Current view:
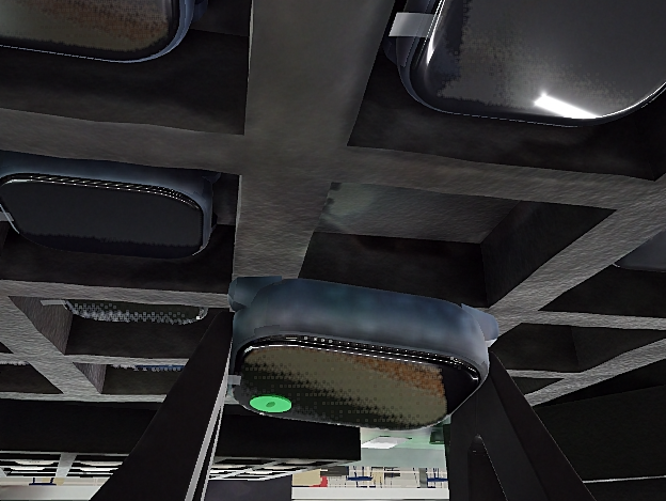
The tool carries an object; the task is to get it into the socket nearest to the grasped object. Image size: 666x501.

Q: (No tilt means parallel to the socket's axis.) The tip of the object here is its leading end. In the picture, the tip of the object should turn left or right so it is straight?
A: left

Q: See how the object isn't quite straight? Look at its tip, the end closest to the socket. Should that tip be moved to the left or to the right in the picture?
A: Left

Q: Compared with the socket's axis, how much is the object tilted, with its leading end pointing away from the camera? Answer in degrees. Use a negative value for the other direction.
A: 11.5

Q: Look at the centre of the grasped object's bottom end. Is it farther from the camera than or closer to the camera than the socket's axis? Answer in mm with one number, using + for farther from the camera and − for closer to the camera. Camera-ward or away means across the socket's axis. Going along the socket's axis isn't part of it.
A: -15.9

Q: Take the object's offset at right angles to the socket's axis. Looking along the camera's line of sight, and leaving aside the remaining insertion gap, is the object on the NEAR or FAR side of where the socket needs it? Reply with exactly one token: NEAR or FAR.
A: NEAR

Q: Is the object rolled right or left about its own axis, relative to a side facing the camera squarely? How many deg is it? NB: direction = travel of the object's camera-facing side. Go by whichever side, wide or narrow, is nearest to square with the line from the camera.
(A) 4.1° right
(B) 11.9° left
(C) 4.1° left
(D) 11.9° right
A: D

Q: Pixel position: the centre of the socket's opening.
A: [427, 259]

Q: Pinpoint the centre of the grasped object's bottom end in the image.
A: [352, 324]

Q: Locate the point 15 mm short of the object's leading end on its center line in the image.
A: [350, 398]

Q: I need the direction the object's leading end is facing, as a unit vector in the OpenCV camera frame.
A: [0.04, -0.80, 0.60]

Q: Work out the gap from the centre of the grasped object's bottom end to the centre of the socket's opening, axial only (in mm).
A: 20.1 mm

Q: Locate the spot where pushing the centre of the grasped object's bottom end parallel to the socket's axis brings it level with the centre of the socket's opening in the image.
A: [350, 233]
